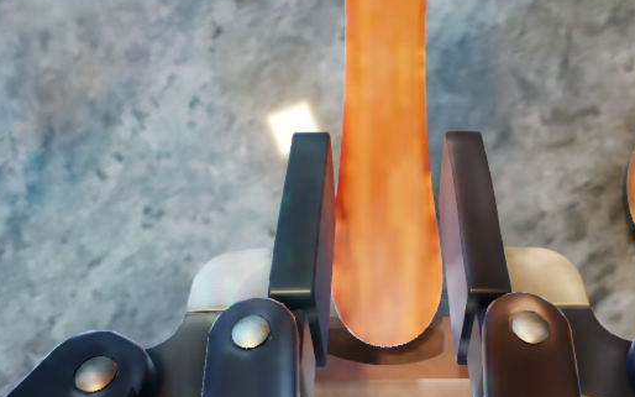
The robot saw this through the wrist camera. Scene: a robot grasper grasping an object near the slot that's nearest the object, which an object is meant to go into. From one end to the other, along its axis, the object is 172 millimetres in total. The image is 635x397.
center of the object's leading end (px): (384, 336)
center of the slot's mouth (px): (383, 345)
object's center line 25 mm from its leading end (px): (387, 254)
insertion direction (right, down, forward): [-0.04, 0.89, 0.45]
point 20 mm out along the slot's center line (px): (385, 275)
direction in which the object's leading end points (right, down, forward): [-0.04, 0.81, 0.59]
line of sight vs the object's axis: 42.2°
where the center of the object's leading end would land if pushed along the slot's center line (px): (384, 351)
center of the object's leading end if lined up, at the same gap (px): (384, 331)
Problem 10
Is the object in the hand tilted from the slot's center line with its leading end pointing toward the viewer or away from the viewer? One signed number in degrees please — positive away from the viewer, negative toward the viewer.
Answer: 8.9
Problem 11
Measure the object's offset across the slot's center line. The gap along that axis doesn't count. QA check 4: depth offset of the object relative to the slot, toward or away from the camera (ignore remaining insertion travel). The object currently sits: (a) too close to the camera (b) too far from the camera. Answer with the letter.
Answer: a
